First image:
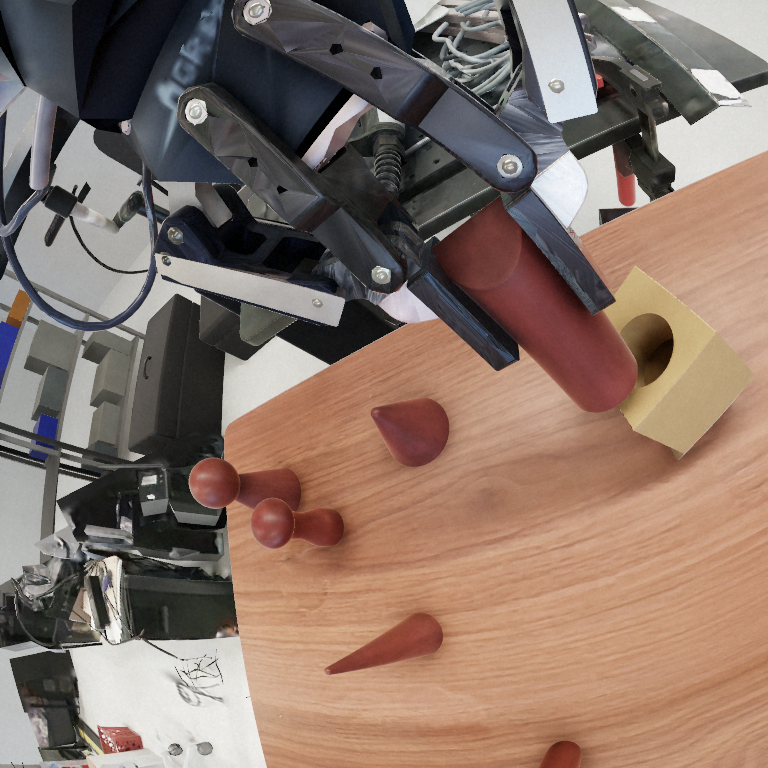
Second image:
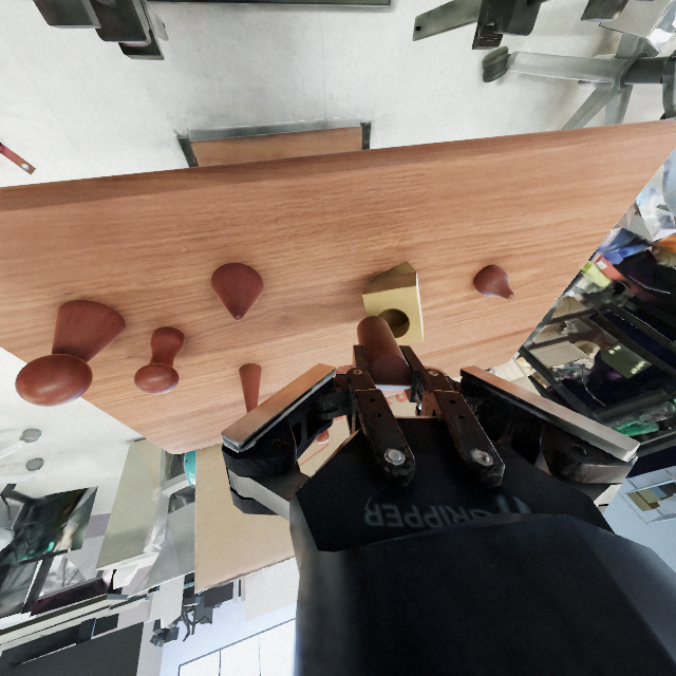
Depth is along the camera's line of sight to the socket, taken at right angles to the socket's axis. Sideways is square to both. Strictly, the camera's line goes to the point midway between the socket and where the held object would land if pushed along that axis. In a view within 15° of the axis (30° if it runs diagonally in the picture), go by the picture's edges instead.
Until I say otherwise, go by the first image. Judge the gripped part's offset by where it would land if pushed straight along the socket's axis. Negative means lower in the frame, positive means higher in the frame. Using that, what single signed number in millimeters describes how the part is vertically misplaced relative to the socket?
-15.7 mm
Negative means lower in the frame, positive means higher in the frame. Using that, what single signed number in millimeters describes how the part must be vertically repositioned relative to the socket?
+15.7 mm
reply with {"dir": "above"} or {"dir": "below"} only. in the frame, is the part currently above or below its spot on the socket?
{"dir": "below"}
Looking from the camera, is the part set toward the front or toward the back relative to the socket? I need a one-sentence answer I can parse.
It is set toward the back.
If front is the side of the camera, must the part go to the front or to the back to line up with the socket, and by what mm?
To the front, 3.3 mm.
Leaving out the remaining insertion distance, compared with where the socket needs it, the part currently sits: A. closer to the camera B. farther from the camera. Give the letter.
B
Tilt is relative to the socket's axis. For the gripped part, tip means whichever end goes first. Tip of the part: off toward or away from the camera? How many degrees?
Away, 4°
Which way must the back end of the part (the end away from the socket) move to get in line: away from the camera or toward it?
Away from the camera
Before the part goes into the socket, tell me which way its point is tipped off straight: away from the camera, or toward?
Away
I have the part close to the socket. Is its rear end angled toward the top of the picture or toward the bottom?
Top
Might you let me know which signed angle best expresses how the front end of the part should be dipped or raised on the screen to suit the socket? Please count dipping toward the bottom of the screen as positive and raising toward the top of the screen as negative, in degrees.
-16°
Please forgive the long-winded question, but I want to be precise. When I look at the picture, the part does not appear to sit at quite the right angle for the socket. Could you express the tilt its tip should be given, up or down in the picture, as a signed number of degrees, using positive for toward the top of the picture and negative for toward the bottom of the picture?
+16°
